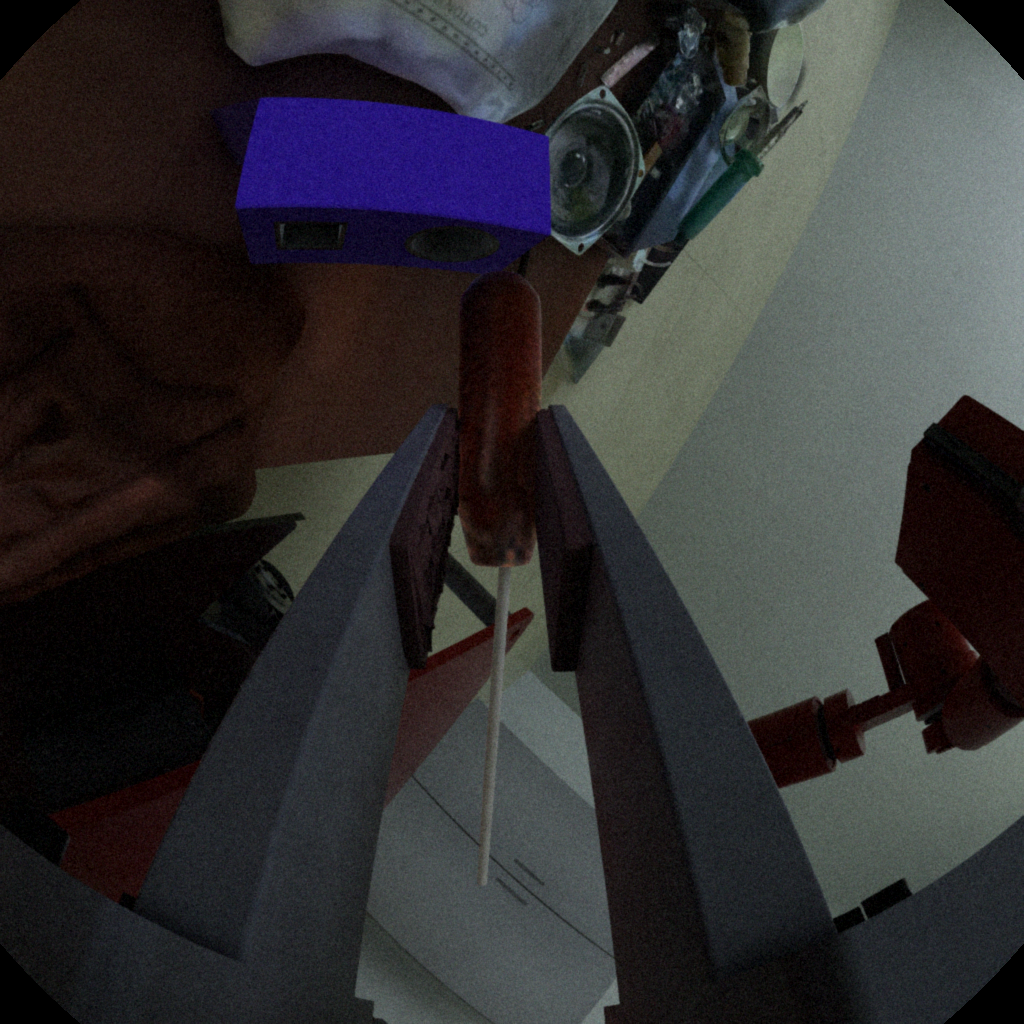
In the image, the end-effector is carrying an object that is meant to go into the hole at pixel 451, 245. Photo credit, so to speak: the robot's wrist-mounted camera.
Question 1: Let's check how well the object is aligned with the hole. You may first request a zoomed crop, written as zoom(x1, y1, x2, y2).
zoom(230, 50, 800, 620)
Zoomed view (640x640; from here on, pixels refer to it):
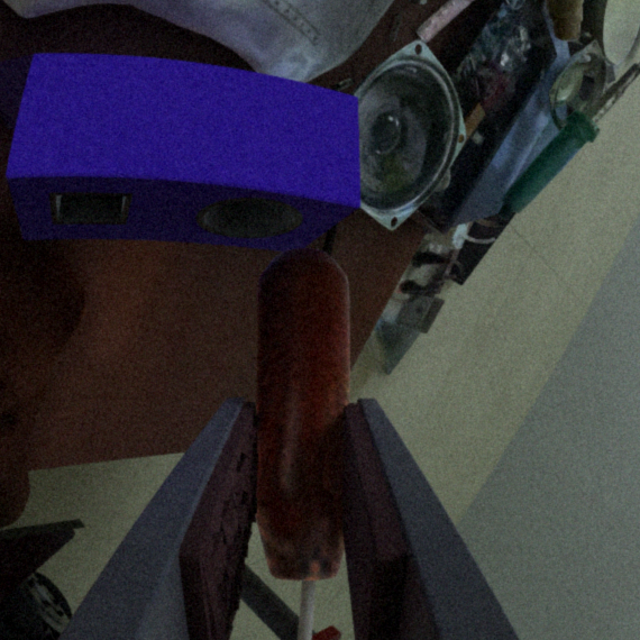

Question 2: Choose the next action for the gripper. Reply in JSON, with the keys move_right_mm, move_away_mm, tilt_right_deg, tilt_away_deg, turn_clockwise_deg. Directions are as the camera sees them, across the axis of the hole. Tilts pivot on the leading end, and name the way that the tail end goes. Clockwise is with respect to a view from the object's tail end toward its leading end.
{"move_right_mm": -12.1, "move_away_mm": 14.7, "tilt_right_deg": 1, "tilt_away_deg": 11, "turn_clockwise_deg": 0}
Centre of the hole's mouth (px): (249, 219)
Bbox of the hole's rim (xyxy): [203, 201, 294, 235]
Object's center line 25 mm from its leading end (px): (301, 373)
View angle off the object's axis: 59.6 degrees
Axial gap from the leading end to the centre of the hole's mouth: 15.6 mm
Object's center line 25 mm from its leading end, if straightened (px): (303, 378)
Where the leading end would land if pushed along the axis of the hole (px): (304, 193)
